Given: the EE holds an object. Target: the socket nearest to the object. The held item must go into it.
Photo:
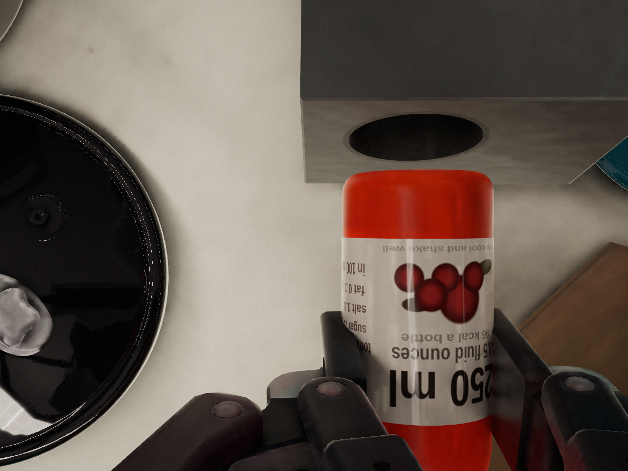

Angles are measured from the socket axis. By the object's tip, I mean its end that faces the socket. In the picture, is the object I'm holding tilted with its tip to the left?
No
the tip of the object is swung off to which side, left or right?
right
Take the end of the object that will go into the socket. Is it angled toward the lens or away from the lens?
Toward the lens
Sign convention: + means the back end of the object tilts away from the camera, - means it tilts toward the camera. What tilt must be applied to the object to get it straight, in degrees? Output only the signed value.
-13
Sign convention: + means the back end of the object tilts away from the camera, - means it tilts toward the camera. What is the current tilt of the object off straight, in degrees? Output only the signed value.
+13
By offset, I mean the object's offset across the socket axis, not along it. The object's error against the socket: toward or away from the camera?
Toward
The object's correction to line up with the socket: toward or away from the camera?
Away
